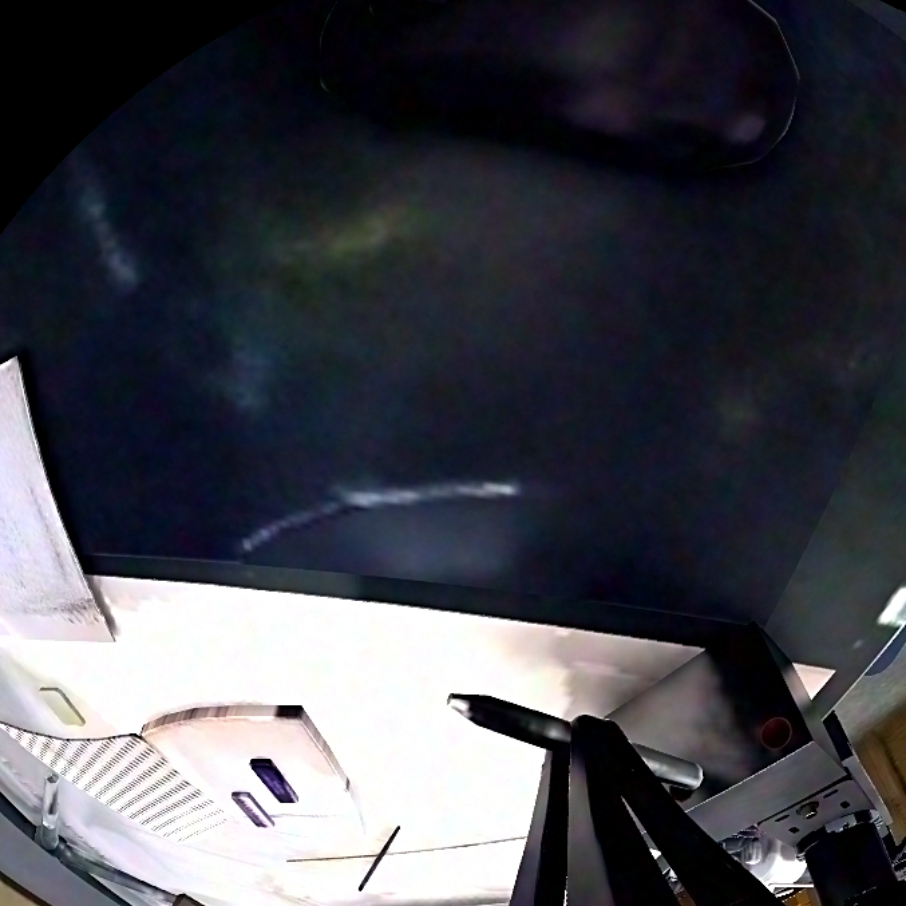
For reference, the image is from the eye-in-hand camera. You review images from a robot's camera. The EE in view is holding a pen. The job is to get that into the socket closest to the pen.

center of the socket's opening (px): (682, 786)
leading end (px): (692, 776)
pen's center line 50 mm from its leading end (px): (580, 742)
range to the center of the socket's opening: 18.1 cm
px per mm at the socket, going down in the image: 2.8
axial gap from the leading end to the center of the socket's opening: 5.3 mm
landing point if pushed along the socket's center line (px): (699, 780)
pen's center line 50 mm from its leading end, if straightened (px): (595, 726)
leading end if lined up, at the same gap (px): (674, 782)

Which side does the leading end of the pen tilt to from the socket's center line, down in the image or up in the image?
up

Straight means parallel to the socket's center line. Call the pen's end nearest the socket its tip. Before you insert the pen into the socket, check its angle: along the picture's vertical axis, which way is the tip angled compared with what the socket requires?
Up

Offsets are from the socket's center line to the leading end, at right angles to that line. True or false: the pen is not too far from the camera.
True

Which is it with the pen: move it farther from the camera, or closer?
Move it farther from the camera, 5.8 mm.

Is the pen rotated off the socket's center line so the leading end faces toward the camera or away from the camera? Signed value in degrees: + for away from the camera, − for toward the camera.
-4
